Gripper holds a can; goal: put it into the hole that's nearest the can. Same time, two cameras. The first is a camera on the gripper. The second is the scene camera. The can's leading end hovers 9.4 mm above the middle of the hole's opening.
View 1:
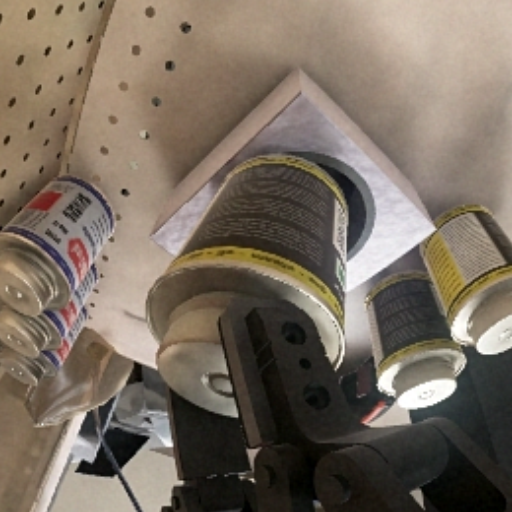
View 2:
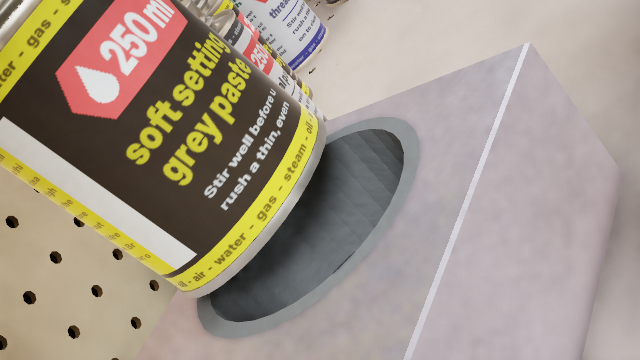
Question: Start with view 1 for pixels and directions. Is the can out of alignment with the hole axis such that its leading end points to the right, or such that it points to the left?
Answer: Right
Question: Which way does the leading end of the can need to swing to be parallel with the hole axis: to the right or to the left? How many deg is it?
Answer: 8° left
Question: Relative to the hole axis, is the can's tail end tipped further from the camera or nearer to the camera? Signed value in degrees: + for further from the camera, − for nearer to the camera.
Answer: -4
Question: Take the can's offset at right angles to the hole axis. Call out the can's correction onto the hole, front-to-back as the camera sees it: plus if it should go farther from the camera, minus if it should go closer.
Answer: +10.7 mm
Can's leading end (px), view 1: (280, 215)
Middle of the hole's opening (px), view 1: (298, 222)
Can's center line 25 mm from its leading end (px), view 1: (271, 245)
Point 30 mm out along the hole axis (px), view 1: (299, 259)
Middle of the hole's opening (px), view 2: (302, 219)
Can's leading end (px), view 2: (252, 204)
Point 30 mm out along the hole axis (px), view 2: (231, 147)
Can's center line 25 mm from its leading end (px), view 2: (185, 153)
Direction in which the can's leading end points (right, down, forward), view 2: [0.74, 0.59, 0.33]
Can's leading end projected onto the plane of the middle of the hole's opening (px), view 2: (272, 224)
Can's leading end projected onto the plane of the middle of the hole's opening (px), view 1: (281, 205)
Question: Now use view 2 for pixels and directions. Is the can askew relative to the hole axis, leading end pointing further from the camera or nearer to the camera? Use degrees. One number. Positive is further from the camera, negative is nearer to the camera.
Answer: -5
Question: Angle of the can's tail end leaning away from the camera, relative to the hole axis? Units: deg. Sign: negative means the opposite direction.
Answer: 5
